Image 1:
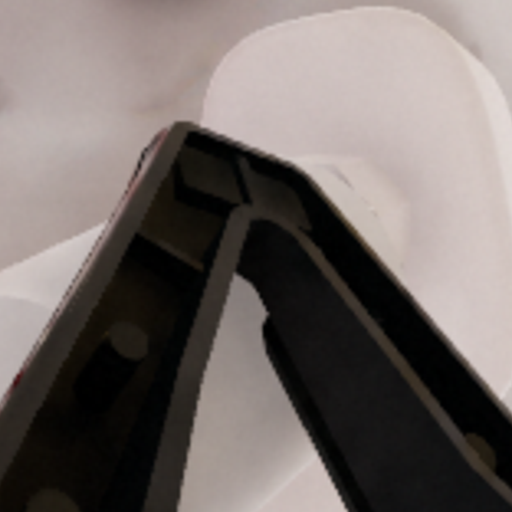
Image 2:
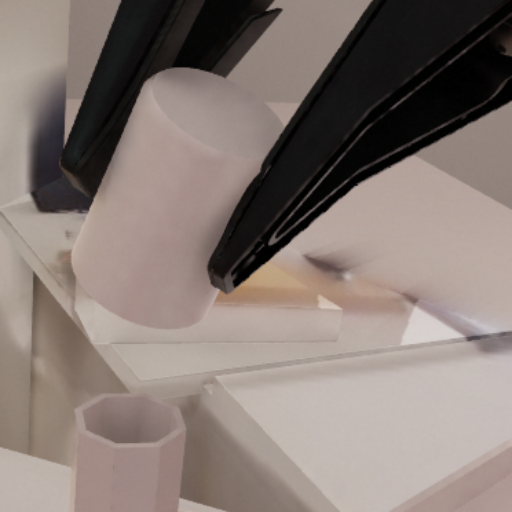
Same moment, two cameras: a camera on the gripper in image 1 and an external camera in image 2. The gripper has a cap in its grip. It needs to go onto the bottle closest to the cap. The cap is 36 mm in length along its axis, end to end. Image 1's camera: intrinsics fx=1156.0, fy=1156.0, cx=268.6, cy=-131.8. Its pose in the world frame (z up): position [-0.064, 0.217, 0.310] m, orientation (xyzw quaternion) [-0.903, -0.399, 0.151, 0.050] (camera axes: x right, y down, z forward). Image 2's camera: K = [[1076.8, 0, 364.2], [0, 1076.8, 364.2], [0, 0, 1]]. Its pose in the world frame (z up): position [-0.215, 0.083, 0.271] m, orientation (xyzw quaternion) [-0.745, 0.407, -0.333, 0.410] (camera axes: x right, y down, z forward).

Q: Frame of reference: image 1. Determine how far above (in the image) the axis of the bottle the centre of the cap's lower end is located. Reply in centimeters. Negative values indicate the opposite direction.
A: -0.14
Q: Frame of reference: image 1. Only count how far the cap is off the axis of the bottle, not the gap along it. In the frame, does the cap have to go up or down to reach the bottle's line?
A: It has to go up in the frame.
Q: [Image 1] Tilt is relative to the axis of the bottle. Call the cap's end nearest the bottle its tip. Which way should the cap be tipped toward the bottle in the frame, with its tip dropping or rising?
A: dropping
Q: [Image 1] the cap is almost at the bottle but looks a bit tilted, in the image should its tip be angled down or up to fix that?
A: its tip should be angled down.
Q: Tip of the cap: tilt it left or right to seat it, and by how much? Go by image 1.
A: Left by 18.6°
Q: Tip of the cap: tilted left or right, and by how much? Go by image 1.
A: Right by 18.6°
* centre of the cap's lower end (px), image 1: [288, 289]
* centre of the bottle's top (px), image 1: [297, 245]
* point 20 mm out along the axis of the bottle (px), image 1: [257, 264]
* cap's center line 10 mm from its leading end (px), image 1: [231, 326]
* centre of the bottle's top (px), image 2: [130, 419]
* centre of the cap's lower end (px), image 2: [143, 276]
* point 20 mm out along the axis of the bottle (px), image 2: [138, 321]
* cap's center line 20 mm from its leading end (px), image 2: [184, 190]
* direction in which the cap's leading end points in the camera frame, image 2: [-0.46, 0.67, 0.58]
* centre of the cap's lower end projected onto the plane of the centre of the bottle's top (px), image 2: [133, 406]
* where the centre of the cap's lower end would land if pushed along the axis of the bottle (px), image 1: [336, 259]
